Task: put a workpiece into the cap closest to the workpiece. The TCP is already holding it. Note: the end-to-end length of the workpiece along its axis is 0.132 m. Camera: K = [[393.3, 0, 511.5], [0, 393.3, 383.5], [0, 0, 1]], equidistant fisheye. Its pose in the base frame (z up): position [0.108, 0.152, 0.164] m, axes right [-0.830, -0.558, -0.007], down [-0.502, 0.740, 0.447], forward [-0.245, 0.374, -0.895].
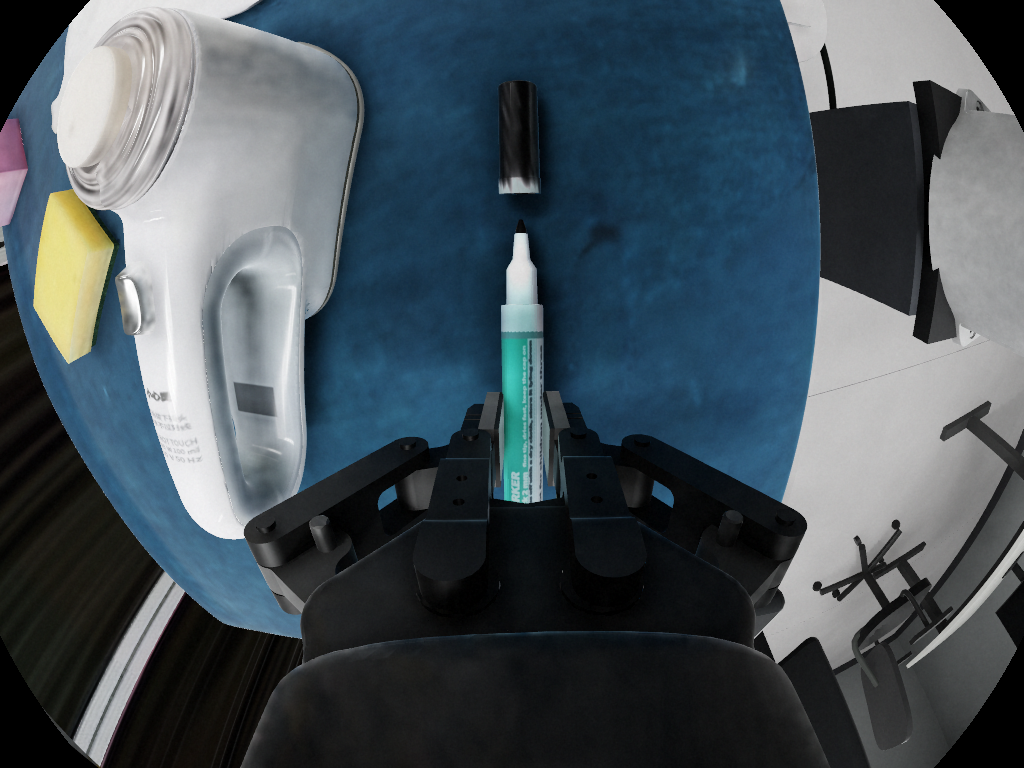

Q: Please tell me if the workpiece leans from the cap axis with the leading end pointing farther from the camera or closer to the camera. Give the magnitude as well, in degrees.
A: 18° farther

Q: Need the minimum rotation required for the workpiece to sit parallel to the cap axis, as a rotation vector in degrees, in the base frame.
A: [-15, -10, 0]

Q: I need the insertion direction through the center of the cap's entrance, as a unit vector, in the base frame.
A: [0.58, -0.82, 0.00]

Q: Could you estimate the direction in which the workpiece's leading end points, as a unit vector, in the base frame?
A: [0.54, -0.78, -0.31]

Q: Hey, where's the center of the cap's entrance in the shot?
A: (519, 193)

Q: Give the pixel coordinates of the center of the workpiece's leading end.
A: (520, 219)

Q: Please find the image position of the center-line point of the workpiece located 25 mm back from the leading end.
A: (521, 282)

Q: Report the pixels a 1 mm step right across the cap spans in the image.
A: 2.6

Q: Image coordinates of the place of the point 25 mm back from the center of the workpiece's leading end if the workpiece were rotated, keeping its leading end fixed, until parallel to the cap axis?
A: (521, 281)

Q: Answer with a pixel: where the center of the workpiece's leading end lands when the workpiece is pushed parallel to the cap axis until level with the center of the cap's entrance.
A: (520, 193)

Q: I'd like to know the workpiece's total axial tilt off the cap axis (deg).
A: 18
